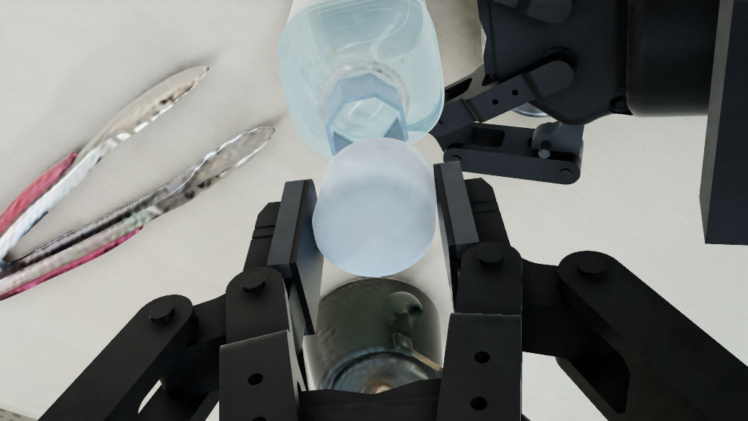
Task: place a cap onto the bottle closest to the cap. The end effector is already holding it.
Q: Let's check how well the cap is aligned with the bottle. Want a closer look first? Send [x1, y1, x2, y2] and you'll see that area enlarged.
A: [250, 40, 460, 250]
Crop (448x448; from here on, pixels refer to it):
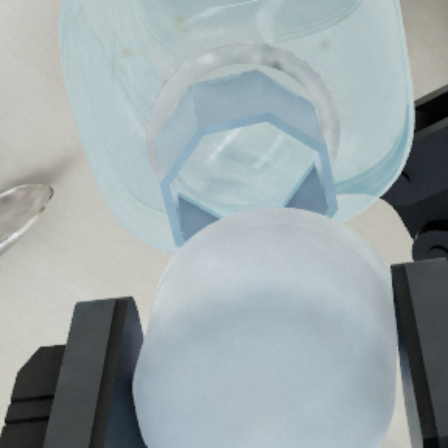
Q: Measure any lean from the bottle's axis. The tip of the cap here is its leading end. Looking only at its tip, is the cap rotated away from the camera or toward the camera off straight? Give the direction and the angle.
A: Away from the camera, 2°
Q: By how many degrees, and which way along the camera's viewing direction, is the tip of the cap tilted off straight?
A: 2° away from the camera
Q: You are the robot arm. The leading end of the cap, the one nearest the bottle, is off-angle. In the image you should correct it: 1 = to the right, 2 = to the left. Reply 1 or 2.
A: 2
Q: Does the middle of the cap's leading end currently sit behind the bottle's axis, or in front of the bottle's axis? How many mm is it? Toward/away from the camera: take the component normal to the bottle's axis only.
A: 0.1 mm behind
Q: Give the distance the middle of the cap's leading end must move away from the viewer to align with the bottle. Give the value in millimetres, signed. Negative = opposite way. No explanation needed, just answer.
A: -0.1
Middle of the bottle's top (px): (250, 196)
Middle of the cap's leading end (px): (276, 317)
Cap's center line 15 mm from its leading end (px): (277, 380)
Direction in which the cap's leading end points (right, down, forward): [0.00, -0.54, 0.84]
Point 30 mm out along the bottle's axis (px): (273, 298)
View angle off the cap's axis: 31 deg
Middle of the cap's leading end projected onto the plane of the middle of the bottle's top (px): (249, 197)
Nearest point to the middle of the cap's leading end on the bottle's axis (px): (277, 316)
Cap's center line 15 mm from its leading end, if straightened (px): (290, 381)
